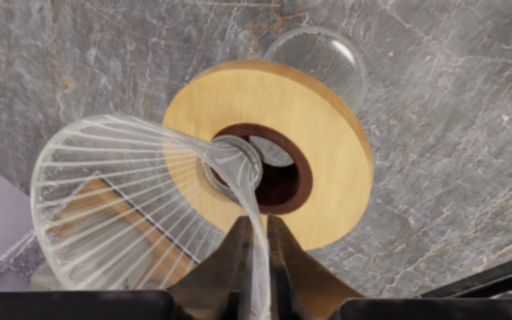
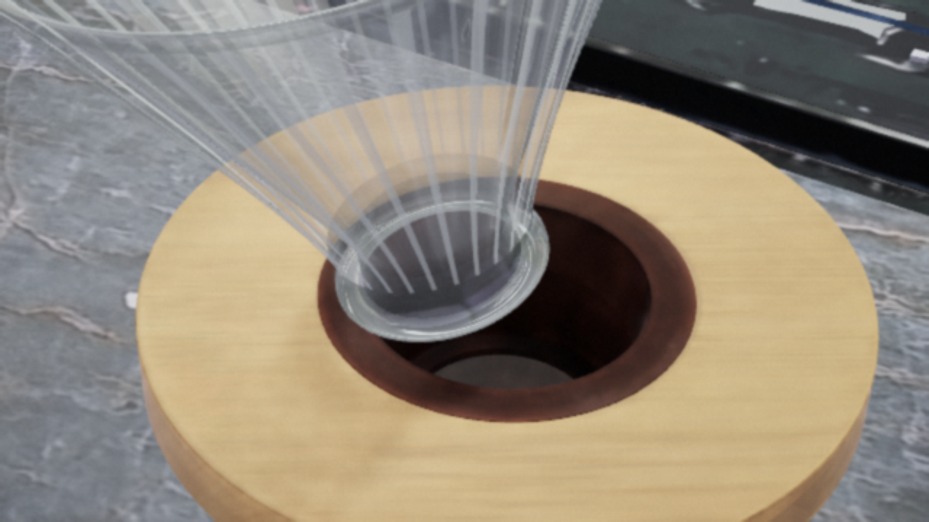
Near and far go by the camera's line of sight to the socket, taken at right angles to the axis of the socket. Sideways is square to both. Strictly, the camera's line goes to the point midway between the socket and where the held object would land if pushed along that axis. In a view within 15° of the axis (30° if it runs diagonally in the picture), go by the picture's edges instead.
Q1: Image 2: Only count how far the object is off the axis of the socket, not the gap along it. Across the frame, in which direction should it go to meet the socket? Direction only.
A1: right
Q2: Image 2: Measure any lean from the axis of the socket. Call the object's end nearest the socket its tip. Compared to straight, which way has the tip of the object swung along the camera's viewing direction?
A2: Away from the camera
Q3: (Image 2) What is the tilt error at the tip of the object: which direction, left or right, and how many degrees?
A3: Right, 13°
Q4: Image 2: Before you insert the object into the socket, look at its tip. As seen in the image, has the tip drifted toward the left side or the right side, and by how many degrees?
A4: The right side, 13 degrees
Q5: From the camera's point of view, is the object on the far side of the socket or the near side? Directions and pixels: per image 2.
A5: The near side
